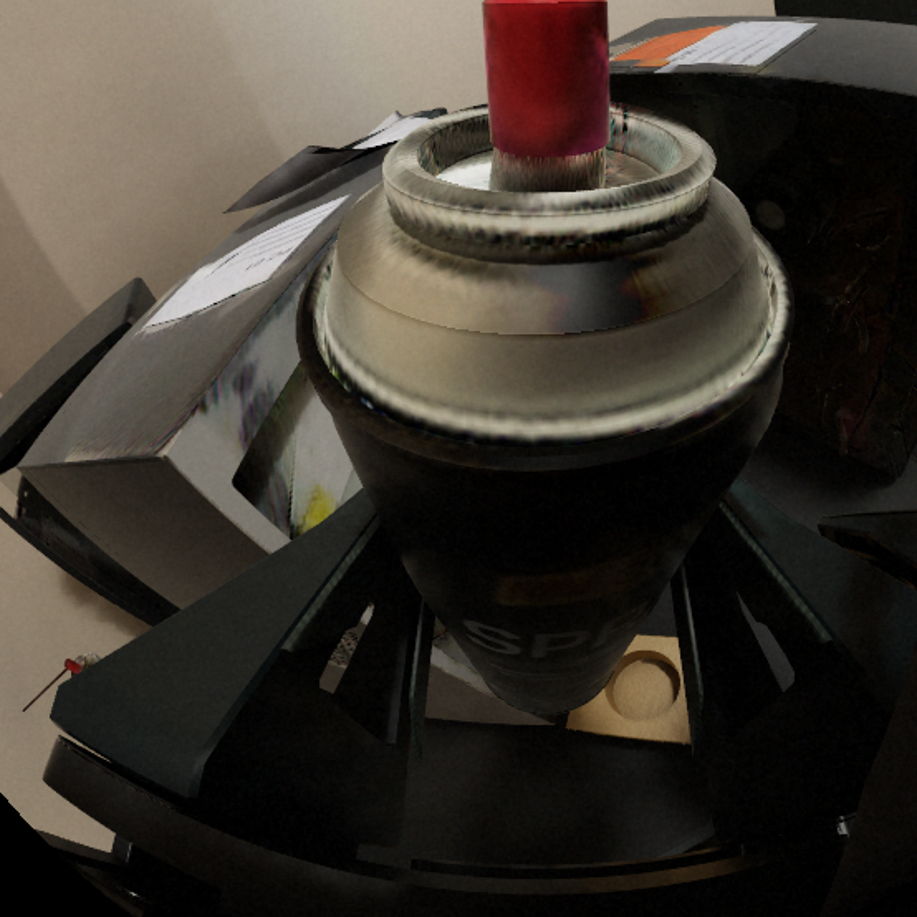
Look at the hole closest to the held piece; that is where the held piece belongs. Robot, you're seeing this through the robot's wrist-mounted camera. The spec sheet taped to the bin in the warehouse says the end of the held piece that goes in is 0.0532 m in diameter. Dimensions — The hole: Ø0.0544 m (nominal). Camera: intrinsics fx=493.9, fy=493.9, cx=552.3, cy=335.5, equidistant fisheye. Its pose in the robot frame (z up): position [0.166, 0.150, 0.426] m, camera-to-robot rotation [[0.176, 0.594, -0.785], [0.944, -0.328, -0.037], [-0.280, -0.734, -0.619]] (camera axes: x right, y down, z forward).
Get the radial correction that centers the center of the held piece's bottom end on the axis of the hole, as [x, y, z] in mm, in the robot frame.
[-9.9, 13.5, 0.0]
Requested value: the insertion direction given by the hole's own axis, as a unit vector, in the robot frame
[0.00, 0.00, -1.00]
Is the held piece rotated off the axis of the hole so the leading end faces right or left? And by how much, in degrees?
left, 17°
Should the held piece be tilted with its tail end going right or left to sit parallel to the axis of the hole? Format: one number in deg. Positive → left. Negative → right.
17
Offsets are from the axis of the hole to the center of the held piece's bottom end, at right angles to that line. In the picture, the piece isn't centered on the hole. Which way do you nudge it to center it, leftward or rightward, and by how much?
Rightward, 11.4 mm
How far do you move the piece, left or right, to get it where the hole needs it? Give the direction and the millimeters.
11.4 mm right
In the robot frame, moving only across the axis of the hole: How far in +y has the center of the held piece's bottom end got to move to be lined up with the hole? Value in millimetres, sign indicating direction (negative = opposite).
13.5
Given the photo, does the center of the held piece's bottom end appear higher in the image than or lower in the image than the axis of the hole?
lower
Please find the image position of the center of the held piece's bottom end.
(546, 647)
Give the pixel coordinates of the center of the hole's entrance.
(642, 685)
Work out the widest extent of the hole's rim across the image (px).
77 px
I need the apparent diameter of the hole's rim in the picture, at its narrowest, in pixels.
70 px
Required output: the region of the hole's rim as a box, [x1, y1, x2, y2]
[604, 650, 680, 720]
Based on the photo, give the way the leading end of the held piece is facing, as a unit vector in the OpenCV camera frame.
[-0.01, 0.75, 0.66]
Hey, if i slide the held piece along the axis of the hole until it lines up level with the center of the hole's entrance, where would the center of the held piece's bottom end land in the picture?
(626, 702)
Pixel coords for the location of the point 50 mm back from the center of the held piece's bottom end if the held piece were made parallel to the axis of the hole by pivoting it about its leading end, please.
(495, 607)
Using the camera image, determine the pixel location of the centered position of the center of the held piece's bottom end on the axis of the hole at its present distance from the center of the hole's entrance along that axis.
(576, 614)
